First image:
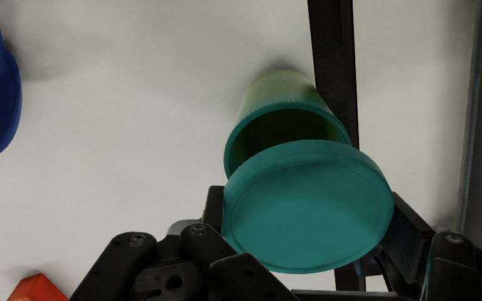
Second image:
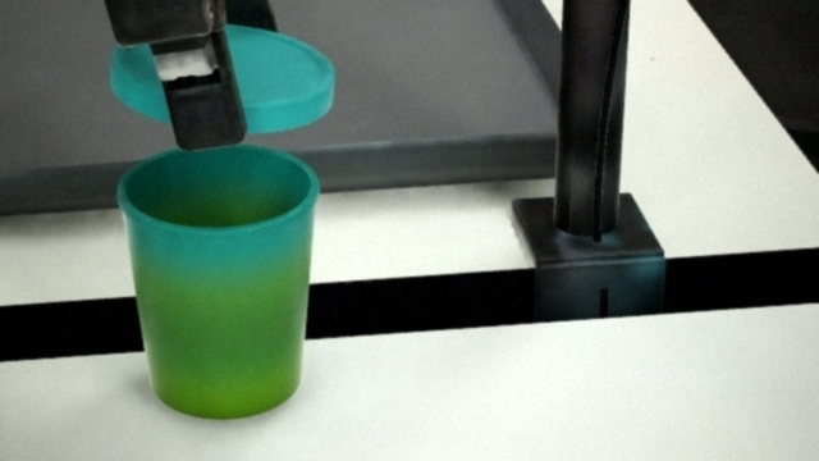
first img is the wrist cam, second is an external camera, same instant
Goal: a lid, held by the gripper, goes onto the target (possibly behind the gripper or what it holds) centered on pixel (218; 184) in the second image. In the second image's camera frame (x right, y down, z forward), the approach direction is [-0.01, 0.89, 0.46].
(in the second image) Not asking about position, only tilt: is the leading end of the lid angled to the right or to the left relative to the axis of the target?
left

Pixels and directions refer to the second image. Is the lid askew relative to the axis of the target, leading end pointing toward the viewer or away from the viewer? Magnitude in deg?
1.5° toward

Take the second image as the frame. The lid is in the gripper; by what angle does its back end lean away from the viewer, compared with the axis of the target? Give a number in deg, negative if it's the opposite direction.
1.5

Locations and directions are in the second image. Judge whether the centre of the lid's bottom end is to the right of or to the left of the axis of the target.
right

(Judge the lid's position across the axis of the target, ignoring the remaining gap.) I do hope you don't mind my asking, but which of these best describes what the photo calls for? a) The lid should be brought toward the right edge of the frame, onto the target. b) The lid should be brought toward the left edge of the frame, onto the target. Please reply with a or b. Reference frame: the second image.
b

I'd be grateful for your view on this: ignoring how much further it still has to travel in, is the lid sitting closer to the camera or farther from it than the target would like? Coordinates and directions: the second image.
farther
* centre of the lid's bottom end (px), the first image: x=302, y=206
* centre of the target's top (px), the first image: x=287, y=163
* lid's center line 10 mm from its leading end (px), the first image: x=306, y=223
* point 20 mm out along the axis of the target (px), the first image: x=291, y=186
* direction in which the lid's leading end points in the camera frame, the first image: [0.00, -0.60, 0.80]
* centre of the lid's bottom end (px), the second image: x=222, y=89
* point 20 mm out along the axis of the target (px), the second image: x=216, y=129
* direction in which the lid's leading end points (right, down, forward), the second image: [-0.11, 0.90, 0.42]
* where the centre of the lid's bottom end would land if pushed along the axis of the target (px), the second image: x=225, y=178
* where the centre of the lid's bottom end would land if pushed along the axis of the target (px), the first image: x=296, y=166
